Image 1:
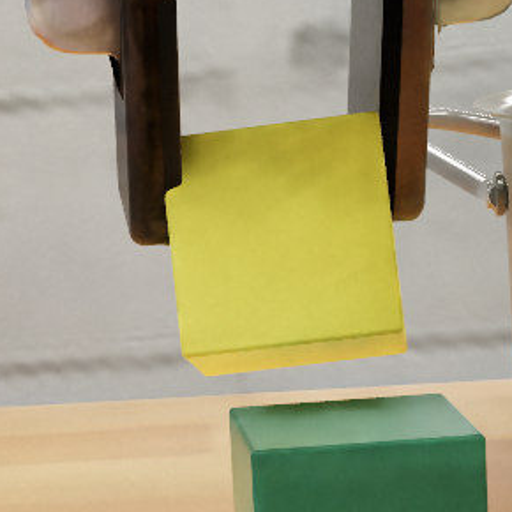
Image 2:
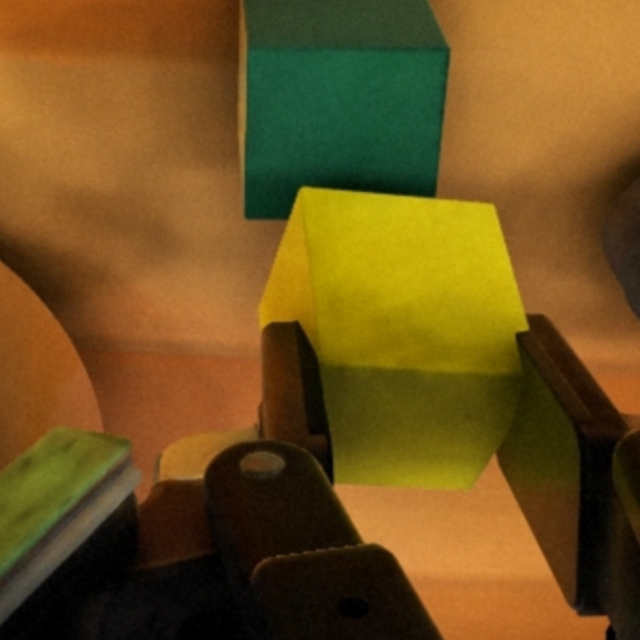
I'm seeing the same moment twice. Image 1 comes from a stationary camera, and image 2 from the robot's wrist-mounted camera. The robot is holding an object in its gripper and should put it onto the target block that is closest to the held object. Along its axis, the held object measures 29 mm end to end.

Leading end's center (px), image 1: (299, 355)
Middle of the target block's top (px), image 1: (351, 420)
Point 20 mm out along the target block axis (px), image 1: (345, 266)
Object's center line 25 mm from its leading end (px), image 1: (278, 174)
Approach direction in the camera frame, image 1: [0.06, 0.98, 0.18]
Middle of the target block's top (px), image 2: (344, 138)
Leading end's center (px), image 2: (371, 256)
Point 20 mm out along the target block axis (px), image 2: (361, 213)
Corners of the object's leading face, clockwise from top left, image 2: (299, 183), (495, 201), (435, 320), (257, 307)
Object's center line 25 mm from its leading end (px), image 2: (397, 404)
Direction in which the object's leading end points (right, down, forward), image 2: [-0.05, -0.67, 0.74]
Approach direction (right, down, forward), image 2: [-0.03, -0.44, 0.90]
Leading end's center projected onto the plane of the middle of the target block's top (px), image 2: (366, 234)
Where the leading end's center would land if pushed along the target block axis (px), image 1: (301, 398)

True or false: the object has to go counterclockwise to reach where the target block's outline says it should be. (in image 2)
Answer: True.

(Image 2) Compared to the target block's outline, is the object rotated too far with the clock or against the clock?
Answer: with

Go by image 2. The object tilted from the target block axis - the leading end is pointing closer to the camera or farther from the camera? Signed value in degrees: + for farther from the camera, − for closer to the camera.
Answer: -16

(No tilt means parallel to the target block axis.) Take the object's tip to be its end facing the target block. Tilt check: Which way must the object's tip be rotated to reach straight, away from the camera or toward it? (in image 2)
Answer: The tip must be rotated 16° away from the camera.

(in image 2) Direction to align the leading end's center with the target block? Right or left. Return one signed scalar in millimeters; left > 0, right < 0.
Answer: 0.1

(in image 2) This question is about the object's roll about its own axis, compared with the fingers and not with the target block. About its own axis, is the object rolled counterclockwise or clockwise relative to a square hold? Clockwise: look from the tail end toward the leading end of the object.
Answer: Clockwise

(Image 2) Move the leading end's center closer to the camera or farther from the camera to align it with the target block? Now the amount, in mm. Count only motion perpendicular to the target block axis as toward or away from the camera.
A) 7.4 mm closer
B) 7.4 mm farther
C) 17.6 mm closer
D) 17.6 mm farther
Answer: C

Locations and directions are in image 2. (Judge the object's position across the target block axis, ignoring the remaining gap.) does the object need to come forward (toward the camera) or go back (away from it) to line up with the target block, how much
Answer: forward, 17.6 mm

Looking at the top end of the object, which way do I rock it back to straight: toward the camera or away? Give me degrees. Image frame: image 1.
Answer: Toward the camera, 16°

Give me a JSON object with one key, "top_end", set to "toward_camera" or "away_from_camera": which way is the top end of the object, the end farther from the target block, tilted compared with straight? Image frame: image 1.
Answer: {"top_end": "away_from_camera"}

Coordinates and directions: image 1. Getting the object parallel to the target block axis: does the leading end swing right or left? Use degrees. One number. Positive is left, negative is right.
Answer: 4

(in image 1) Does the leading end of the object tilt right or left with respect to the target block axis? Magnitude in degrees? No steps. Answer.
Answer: Right, 4 degrees
